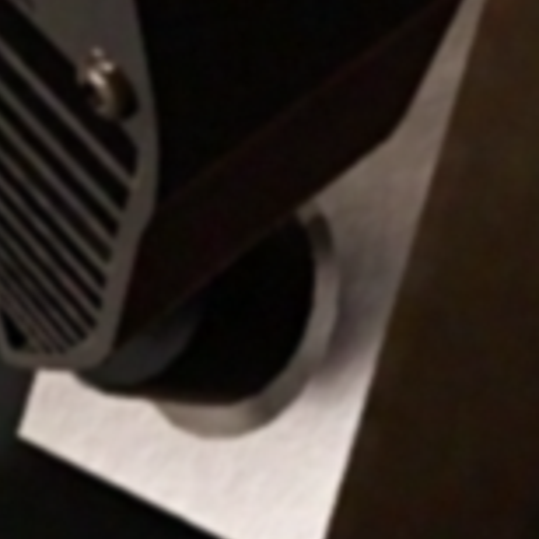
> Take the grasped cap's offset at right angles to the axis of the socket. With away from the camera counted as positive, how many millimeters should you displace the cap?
3.7 mm
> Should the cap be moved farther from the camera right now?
Yes
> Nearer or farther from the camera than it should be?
nearer
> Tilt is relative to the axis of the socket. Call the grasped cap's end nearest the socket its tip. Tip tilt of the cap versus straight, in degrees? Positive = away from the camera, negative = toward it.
+5°
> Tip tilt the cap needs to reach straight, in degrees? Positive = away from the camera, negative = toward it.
-5°
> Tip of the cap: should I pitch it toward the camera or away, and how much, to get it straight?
Toward, 5°
